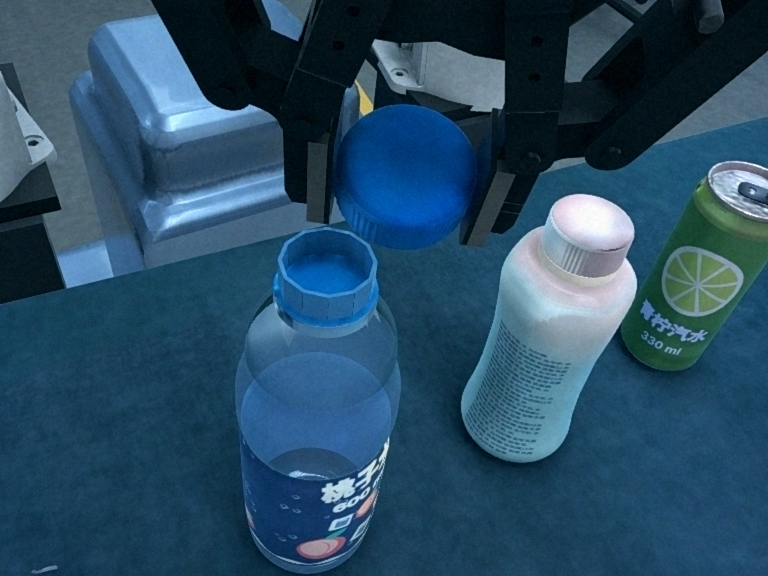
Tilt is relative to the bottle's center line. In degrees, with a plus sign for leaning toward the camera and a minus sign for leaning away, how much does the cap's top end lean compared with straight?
+24°
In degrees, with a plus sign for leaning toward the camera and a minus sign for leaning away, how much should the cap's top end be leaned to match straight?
-24°
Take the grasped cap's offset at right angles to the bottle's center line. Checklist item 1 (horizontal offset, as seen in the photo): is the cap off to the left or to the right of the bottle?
Right
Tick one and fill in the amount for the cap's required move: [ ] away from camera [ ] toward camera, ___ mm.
Away from camera, 8.5 mm
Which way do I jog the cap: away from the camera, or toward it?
away
